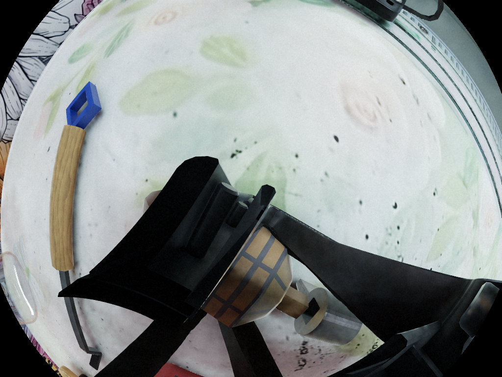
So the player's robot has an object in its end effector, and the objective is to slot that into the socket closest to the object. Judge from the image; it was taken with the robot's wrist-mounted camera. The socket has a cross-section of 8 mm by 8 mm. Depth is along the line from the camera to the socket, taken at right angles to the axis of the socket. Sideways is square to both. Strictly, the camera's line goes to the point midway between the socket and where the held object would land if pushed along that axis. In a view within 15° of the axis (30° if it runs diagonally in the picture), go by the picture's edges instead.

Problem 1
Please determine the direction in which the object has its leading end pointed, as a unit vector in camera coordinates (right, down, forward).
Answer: [0.83, 0.52, -0.19]
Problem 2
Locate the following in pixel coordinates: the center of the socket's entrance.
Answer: (310, 310)
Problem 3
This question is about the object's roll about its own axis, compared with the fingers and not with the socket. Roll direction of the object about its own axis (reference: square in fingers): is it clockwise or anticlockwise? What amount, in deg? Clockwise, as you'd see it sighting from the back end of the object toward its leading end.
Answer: 1 degree anticlockwise
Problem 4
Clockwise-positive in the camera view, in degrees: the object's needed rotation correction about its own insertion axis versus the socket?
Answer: -9°
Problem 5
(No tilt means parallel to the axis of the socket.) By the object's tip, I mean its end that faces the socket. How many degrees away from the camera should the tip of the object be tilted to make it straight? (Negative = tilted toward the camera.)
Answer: 6°
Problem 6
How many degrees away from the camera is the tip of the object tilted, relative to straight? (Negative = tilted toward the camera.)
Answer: -6°
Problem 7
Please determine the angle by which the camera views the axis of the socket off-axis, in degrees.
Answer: 59
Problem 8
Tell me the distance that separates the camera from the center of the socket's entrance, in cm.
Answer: 6.9 cm
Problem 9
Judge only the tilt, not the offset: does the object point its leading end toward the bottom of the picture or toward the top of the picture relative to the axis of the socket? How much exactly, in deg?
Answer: 5 degrees down
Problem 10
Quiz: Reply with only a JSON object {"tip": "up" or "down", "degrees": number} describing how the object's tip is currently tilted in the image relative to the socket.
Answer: {"tip": "down", "degrees": 5}
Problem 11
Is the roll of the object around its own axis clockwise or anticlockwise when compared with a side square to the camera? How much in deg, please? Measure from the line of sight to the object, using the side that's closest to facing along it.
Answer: 32 degrees clockwise
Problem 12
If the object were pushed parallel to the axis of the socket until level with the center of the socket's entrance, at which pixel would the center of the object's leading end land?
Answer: (307, 309)
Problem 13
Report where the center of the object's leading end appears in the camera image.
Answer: (302, 307)
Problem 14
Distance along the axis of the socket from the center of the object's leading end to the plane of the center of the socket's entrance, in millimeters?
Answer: 2.0 mm
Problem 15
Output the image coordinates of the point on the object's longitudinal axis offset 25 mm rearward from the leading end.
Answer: (243, 272)
